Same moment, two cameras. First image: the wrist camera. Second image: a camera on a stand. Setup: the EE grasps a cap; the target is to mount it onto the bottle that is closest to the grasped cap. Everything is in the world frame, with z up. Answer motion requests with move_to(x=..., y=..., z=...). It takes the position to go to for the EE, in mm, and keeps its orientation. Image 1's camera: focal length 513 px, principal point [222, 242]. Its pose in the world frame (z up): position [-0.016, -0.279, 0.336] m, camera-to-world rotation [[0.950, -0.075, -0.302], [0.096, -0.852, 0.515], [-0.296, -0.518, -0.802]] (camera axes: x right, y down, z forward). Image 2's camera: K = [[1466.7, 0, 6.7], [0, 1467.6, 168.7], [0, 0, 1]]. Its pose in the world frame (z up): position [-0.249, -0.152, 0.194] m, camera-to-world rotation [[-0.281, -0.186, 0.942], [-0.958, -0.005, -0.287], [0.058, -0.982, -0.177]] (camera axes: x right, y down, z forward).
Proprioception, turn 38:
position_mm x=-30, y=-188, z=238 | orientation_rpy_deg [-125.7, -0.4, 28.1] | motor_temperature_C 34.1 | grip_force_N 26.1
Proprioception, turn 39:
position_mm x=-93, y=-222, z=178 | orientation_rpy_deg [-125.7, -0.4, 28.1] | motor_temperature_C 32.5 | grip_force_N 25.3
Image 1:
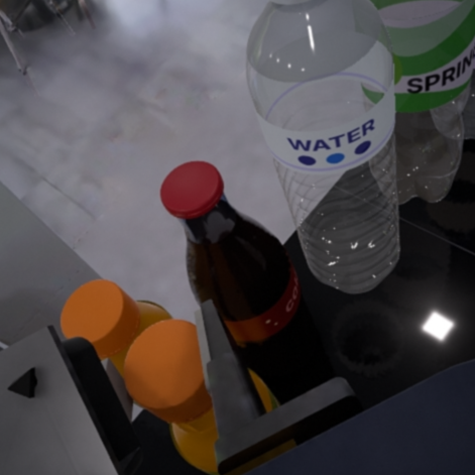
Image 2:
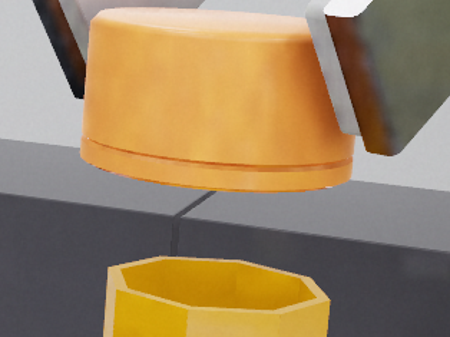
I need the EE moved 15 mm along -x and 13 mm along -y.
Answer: move_to(x=-108, y=-235, z=178)
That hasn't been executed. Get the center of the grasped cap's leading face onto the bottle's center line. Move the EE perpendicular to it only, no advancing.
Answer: move_to(x=-96, y=-222, z=178)
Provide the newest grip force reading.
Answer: 25.3 N
